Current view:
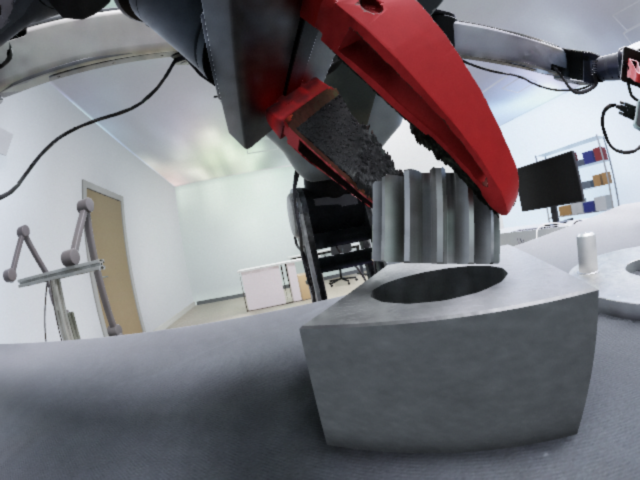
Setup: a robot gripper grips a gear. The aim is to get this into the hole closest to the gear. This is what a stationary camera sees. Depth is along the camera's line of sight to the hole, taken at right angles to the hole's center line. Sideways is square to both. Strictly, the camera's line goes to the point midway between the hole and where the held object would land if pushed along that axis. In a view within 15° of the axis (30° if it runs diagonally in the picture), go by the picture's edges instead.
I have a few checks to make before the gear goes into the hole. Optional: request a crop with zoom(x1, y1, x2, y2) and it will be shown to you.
zoom(260, 120, 520, 380)
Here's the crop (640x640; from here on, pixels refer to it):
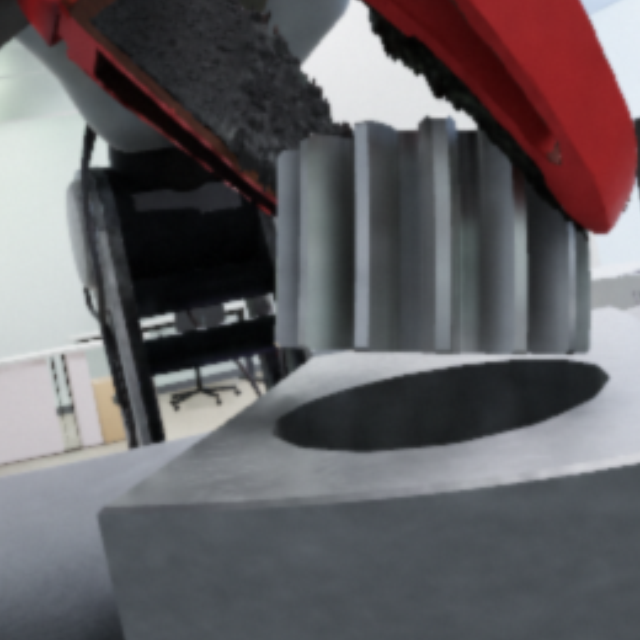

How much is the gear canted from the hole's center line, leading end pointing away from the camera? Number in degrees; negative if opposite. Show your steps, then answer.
If it were straight, the gear would be seen about 82° from end-on
It's seen about 89° from end-on
Its top leans 89 - 82 = 7° farther from the camera, so its leading end points closer to the camera
So: -7

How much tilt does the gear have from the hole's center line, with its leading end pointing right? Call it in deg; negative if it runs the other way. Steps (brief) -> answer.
Leading end at x=431, y=350
20 mm back along its center line: x=432, y=200
If it were straight, that would be at x=404, y=200
The difference has a component of 27.2 px right
At about 7.33 px/mm, that's 27.2 / 7.33 = 3.7 mm
Its top leans asin(3.7 / 20) = 11° that way, so its leading end points left
So: -11
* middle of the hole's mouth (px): x=440, y=397
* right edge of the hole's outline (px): x=603, y=368
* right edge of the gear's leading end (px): x=585, y=352
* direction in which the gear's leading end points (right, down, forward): [-0.03, 1.00, -0.05]
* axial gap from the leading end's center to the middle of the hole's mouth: 6.6 mm
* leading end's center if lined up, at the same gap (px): x=433, y=349
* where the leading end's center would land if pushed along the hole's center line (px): x=438, y=398
